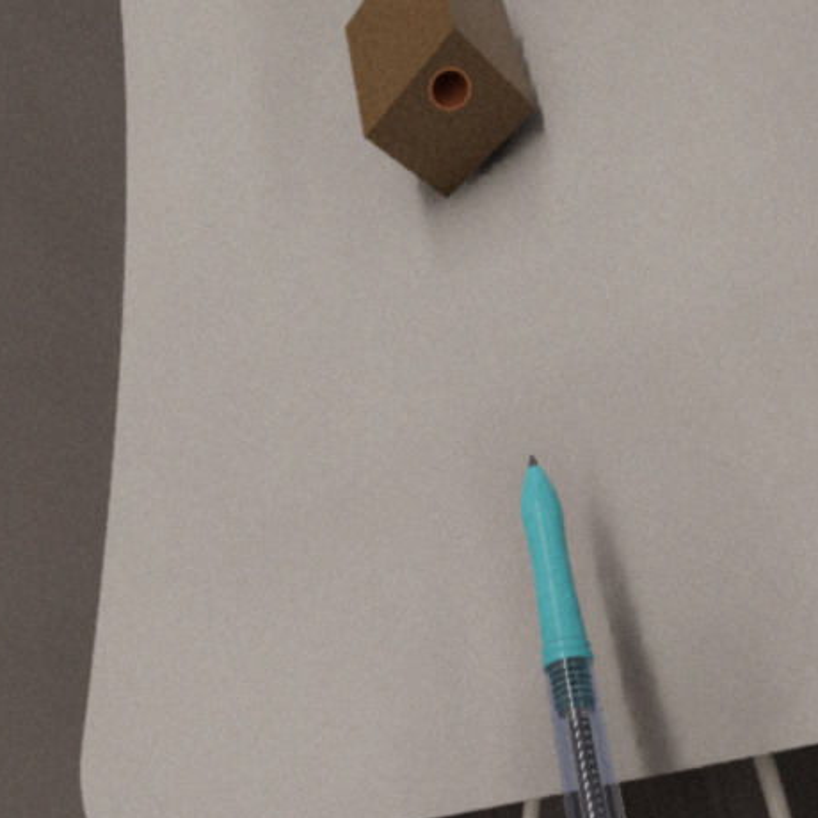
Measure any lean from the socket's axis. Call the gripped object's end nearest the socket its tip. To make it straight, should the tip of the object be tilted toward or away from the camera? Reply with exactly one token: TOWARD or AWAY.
TOWARD
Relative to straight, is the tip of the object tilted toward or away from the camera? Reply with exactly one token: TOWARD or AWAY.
AWAY
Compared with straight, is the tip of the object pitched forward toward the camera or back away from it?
The tip is pitched back away from the camera.
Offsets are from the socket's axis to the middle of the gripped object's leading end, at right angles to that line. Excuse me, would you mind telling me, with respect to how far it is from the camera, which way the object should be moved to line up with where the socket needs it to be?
Farther from the camera
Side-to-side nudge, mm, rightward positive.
1.5 mm
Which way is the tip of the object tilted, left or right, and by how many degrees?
Right, 3 degrees
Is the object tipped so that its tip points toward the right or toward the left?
Its tip points toward the right.
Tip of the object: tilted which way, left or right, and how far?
3° to the right
